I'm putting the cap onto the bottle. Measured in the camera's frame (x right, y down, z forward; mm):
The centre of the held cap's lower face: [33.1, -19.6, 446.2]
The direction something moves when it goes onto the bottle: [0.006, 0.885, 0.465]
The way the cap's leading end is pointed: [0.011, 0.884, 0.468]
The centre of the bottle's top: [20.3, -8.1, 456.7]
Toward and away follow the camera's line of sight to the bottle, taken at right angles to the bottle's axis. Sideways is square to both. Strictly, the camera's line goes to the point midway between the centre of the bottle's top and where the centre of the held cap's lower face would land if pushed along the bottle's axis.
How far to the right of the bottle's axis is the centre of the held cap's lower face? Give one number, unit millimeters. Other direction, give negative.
13.1
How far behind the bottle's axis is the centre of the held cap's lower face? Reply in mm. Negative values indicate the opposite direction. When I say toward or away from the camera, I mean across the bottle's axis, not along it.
-3.1
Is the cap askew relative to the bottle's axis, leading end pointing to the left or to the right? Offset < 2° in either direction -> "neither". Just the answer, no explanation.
neither
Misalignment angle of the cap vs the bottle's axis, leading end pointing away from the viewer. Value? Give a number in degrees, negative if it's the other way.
0
